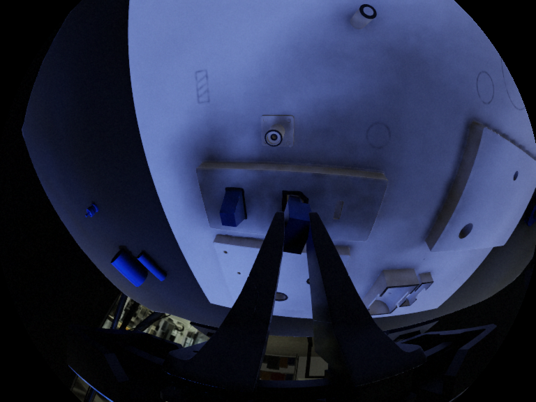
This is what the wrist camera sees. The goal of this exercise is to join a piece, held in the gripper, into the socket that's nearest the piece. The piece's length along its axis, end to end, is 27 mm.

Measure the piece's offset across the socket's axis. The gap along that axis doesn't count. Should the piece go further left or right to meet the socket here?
right
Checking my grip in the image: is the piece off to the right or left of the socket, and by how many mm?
Left, 1.0 mm
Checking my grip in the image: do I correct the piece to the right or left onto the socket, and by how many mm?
Right, 1.0 mm
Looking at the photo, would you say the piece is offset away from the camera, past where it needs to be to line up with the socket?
No
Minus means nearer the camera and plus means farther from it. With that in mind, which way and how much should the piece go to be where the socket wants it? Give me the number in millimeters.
+1.6 mm
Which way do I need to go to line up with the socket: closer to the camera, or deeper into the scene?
Deeper into the scene.
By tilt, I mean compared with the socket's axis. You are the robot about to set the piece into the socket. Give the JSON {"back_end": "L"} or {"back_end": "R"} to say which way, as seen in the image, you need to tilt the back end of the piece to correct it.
{"back_end": "L"}
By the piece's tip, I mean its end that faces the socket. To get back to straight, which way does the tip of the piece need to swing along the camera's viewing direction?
Toward the camera
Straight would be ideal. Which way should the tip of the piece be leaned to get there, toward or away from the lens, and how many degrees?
Toward the lens, 5°
